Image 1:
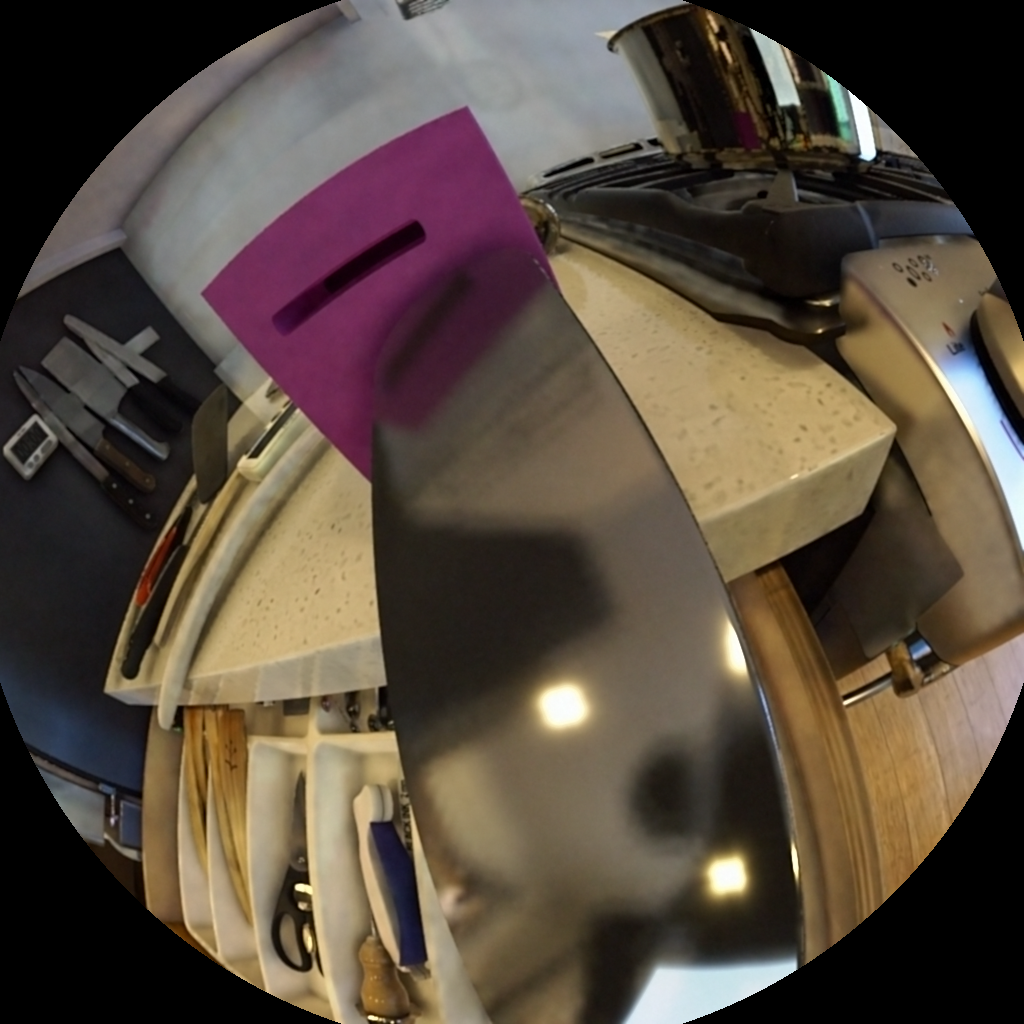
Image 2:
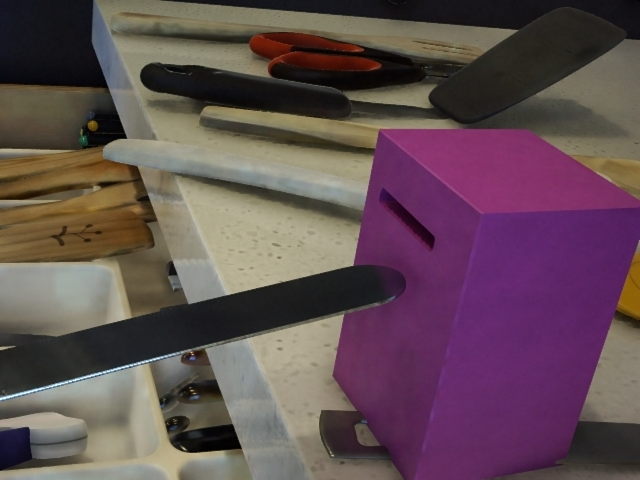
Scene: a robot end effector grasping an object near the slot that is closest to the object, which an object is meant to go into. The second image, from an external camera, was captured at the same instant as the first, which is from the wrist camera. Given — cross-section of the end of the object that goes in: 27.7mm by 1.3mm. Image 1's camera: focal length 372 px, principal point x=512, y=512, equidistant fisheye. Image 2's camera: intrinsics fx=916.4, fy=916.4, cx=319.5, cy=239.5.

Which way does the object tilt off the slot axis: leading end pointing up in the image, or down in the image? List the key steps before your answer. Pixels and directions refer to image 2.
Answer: Leading end at x=401, y=275
50 mm back along its center line: x=213, y=321
If it were straight, that would be at x=217, y=288
The difference has a component of 34.9 px down in the image
At about 4.13 px/mm, that's 34.9 / 4.13 = 8.5 mm
Its rear end leans asin(8.5 / 50) = 10° that way, so its leading end points up in the image
So: Up

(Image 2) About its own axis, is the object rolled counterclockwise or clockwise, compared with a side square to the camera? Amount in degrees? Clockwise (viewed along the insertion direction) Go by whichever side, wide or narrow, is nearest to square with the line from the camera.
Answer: Clockwise, 23°

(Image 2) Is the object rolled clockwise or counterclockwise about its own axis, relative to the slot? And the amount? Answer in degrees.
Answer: Counterclockwise, 11°

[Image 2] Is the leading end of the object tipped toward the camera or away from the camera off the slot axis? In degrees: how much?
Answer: Toward, 11°

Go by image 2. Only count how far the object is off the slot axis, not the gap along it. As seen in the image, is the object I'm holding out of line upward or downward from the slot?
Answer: downward

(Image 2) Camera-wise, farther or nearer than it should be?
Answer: Nearer
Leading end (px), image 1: x=441, y=282
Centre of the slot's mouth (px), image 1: x=343, y=277
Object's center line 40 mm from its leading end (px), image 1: x=481, y=494
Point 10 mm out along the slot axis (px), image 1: x=329, y=288
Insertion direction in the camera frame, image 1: [-0.20, -0.70, 0.69]
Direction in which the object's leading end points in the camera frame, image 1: [-0.21, -0.85, 0.48]
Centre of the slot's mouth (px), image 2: x=405, y=218
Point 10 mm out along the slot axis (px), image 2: x=372, y=220
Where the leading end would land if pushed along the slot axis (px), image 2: x=423, y=273
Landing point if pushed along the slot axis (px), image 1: x=440, y=276
